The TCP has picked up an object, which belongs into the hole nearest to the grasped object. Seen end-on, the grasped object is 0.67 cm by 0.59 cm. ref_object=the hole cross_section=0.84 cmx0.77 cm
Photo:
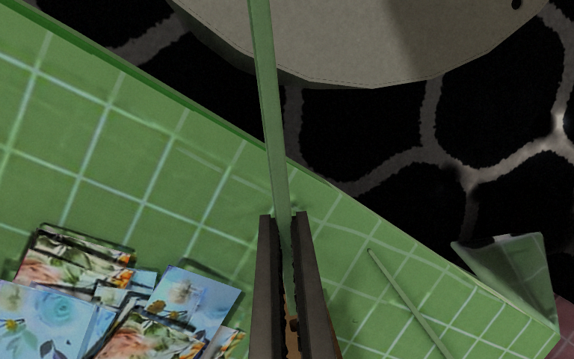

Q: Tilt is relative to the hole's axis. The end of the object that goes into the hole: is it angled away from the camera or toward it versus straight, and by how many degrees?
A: Toward the camera, 2°
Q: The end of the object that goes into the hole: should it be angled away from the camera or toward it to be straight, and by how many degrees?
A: Away from the camera, 2°
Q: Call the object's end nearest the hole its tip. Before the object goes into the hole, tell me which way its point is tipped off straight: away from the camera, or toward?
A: Toward
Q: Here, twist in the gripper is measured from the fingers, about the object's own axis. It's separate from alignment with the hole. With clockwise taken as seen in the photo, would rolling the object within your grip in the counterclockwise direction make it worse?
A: Yes
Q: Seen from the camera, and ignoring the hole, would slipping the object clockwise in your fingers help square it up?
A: Yes
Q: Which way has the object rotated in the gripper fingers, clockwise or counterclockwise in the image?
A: Counterclockwise
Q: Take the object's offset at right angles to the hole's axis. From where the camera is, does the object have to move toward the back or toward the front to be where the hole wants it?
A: back
